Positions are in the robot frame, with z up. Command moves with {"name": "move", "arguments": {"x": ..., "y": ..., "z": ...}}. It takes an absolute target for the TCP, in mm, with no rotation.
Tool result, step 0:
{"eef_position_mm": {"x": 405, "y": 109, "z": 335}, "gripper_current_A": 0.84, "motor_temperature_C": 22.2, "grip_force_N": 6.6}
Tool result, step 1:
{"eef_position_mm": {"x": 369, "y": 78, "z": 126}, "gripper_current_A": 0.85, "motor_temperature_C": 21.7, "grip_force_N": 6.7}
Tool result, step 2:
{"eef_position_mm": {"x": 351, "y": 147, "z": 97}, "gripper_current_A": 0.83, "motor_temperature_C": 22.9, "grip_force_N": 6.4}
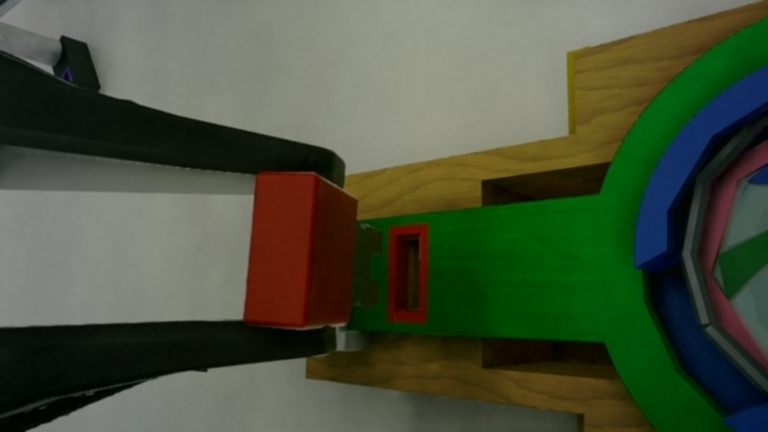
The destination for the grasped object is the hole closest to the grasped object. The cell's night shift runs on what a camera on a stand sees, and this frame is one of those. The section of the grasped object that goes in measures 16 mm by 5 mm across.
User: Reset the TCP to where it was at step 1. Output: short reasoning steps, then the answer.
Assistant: Now at {"x": 351, "y": 147, "z": 97}
Move by {"x": 18, "y": -69, "z": 29}
x: 351 + 18 = 369
y: 147 - 69 = 78
z: 97 + 29 = 126
Answer: {"name": "move", "arguments": {"x": 369, "y": 78, "z": 126}}

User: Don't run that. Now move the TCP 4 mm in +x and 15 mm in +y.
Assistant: {"name": "move", "arguments": {"x": 355, "y": 162, "z": 97}}

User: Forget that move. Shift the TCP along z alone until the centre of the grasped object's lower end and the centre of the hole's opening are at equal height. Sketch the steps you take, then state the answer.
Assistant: Now at {"x": 351, "y": 147, "z": 97}
Move by {"x": 0, "y": 0, "z": -12}
x: 351 + 0 = 351
y: 147 + 0 = 147
z: 97 - 12 = 85
Answer: {"name": "move", "arguments": {"x": 351, "y": 147, "z": 85}}
